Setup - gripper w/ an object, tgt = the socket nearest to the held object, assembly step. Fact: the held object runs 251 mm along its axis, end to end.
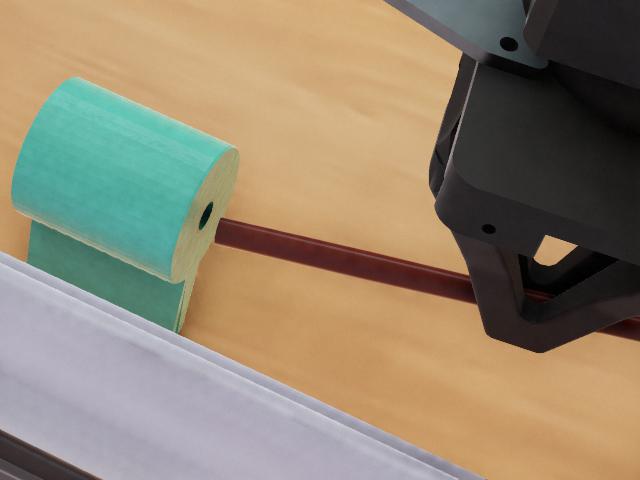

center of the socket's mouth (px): (205, 215)
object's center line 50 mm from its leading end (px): (428, 279)
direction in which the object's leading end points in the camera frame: [-0.97, -0.22, 0.12]
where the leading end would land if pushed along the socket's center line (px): (199, 222)
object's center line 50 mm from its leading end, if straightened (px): (414, 319)
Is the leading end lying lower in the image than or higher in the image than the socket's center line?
lower
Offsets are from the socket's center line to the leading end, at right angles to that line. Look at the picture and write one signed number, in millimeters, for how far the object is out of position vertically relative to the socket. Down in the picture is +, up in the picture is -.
+2 mm
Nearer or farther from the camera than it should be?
nearer
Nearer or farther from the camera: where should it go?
farther
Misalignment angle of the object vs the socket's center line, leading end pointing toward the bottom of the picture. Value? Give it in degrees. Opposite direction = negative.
11
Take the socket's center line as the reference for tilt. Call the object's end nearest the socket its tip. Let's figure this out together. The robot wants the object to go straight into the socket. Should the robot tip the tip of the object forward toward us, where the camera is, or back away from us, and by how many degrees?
Back away from us, 2 degrees.
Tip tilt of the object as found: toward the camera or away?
As found, the tip is tilted 2° toward the camera.
